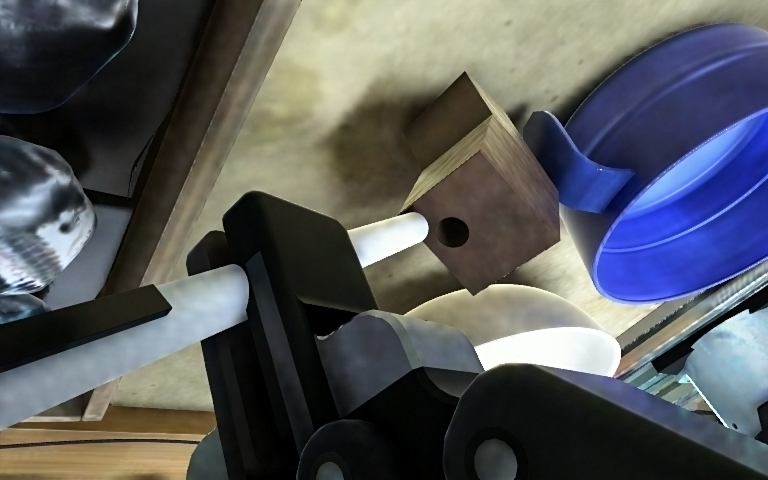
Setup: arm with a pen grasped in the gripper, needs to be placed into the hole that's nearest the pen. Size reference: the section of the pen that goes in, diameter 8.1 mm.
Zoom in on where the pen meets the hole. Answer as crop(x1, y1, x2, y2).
crop(340, 160, 510, 330)
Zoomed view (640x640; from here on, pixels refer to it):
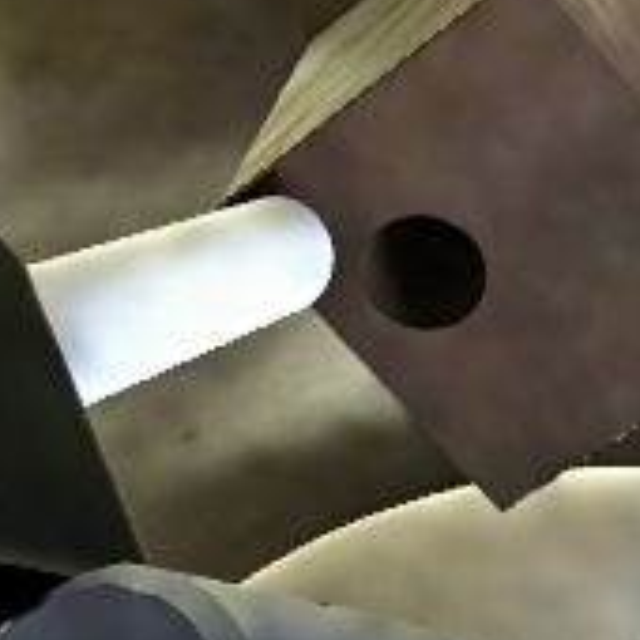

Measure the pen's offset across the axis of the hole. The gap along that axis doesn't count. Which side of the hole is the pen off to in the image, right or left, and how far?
Left, 9.6 mm

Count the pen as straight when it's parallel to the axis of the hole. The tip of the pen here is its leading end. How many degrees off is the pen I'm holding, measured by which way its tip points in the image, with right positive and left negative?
13.4°

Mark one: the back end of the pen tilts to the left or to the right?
left

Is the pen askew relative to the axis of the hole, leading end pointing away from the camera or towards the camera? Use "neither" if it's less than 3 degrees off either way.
away

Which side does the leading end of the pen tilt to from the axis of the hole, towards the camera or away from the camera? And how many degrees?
13.9 degrees away
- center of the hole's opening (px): [423, 273]
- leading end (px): [283, 252]
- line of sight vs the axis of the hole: 27.2 degrees
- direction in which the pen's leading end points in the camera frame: [0.38, -0.14, 0.91]
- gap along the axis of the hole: 3.8 mm
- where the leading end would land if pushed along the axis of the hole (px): [294, 230]
